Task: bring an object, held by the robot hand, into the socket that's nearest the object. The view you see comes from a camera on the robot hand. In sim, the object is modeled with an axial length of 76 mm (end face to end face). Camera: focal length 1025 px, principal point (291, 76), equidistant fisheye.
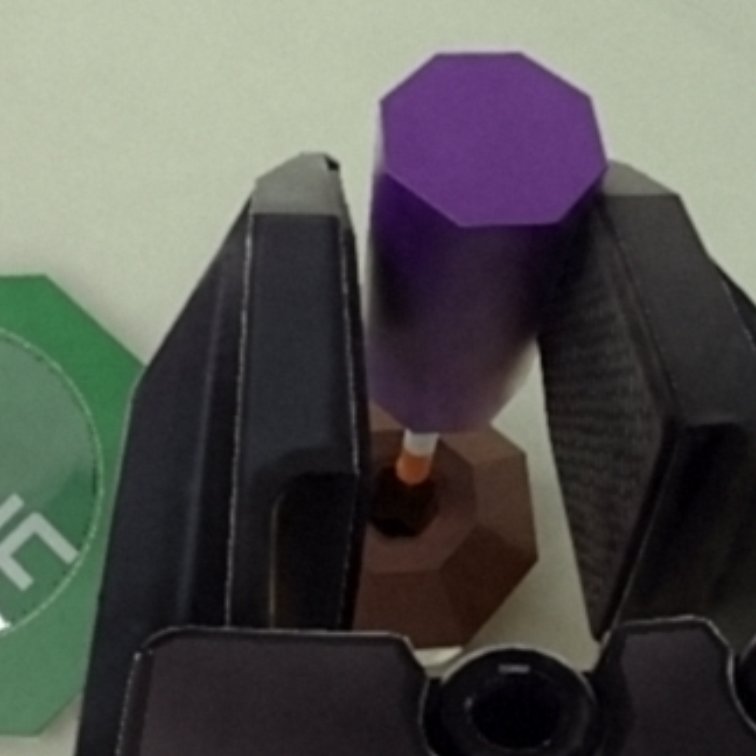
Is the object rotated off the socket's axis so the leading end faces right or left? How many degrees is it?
Left, 1°
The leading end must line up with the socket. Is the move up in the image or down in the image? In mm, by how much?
Down, 2.1 mm
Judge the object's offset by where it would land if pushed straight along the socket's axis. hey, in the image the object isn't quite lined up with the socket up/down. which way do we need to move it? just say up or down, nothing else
down
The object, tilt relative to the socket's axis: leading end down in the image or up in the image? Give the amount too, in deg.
Down, 5°
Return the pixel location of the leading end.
(411, 473)
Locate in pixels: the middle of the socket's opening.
(401, 499)
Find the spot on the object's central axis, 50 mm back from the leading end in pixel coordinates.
(456, 297)
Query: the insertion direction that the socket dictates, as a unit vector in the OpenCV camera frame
[0.03, 0.60, 0.80]
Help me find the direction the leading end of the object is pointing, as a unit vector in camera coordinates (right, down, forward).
[0.01, 0.68, 0.74]
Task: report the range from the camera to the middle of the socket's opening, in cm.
15.5 cm
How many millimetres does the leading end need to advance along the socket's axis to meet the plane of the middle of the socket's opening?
Can't tell exactly when looking along the axis: probably 0 to 15 mm. A side view would settle it.
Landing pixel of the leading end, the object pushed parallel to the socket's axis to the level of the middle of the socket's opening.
(407, 485)
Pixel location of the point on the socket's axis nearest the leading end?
(405, 487)
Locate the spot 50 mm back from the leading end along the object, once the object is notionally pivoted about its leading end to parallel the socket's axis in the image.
(452, 340)
